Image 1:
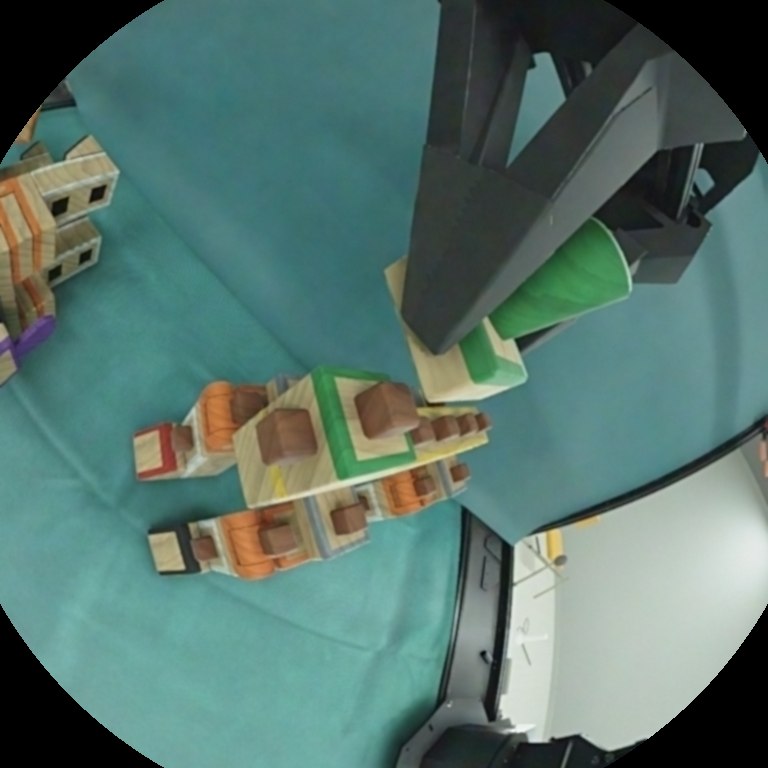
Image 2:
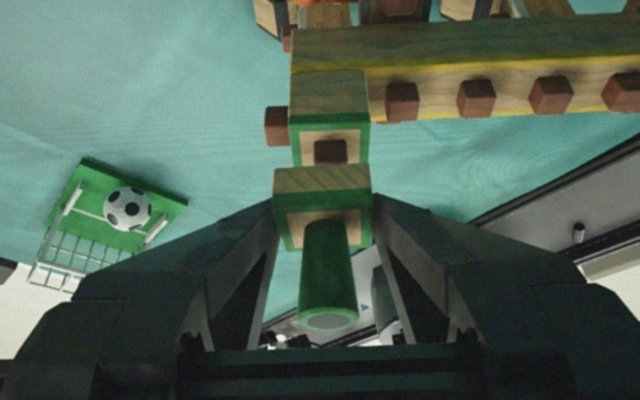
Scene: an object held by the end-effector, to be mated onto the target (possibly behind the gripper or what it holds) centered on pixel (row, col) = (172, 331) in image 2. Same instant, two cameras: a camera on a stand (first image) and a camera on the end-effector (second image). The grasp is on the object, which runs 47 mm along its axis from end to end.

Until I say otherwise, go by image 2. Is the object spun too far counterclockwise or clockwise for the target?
Counterclockwise

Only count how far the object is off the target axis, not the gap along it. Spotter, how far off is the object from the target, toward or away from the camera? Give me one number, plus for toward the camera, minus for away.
+9.3 mm

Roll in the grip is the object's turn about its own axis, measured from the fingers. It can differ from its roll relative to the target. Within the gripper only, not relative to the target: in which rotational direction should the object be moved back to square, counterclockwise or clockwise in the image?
Clockwise

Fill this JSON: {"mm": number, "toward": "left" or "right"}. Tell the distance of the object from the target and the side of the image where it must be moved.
{"mm": 2.8, "toward": "right"}

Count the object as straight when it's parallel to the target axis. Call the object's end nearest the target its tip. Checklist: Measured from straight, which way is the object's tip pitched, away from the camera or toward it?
The tip is pitched 4° toward the camera.
